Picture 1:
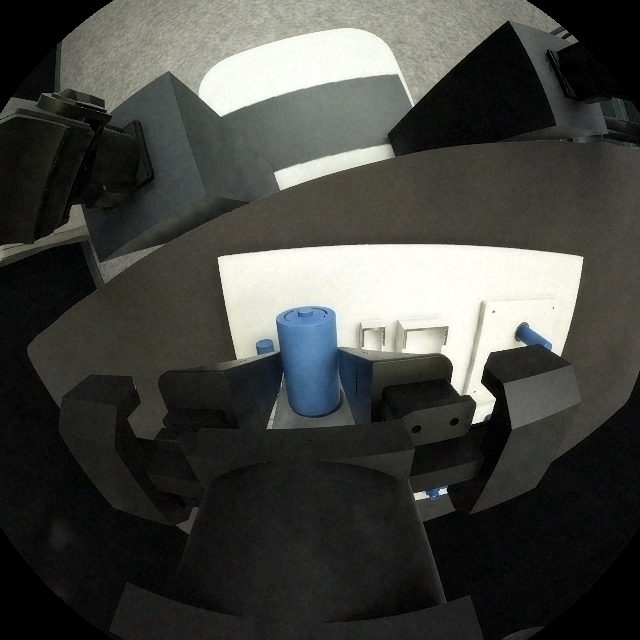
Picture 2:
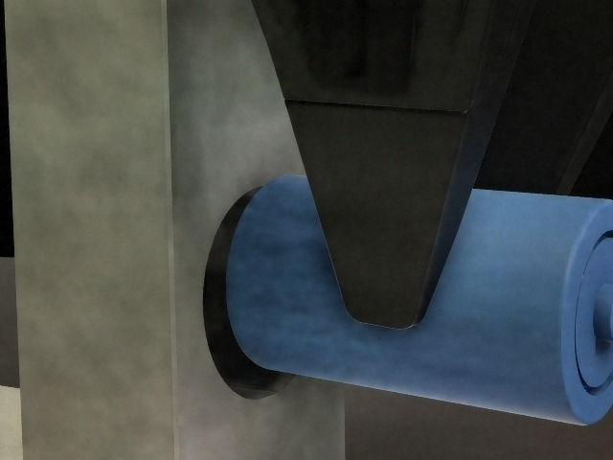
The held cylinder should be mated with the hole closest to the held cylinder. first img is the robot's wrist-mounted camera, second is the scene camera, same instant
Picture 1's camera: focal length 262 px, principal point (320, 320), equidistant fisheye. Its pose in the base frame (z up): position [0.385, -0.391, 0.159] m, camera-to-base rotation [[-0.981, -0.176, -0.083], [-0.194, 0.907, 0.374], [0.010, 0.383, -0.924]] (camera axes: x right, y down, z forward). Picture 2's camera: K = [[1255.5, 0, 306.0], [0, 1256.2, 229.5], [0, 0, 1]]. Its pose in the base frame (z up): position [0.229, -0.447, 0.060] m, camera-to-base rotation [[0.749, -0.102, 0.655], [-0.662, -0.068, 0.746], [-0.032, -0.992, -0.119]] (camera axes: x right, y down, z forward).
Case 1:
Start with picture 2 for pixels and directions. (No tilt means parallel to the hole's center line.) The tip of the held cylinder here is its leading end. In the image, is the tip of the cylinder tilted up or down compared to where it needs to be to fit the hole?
up
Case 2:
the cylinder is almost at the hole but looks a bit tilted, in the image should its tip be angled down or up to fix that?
its tip should be angled down.
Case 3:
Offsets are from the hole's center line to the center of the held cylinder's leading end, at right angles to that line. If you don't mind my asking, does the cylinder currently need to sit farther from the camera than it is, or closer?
closer
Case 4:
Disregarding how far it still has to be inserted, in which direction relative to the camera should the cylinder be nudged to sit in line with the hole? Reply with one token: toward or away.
toward
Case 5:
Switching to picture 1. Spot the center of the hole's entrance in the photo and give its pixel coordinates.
(316, 398)
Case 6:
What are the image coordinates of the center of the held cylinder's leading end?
(314, 400)
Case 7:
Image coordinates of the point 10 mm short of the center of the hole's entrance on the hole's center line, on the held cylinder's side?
(315, 386)
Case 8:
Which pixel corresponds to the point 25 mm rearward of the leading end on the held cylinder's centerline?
(310, 366)
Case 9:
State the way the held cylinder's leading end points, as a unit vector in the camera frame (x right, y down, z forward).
[0.07, 0.94, 0.34]
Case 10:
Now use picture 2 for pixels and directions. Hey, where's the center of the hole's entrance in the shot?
(266, 292)
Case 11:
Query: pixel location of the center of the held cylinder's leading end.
(279, 271)
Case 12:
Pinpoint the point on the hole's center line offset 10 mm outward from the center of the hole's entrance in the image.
(315, 296)
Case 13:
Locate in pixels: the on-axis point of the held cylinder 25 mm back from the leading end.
(407, 288)
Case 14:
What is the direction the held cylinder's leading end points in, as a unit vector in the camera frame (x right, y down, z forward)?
[-0.84, -0.09, 0.54]
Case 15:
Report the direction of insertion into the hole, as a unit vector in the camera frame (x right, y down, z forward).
[-0.85, -0.04, 0.53]
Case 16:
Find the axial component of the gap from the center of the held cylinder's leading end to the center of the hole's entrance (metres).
0.0019
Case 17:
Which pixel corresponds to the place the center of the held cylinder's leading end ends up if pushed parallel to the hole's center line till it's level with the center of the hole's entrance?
(270, 271)
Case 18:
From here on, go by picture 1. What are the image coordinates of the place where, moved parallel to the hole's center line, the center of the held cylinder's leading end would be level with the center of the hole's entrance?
(314, 402)
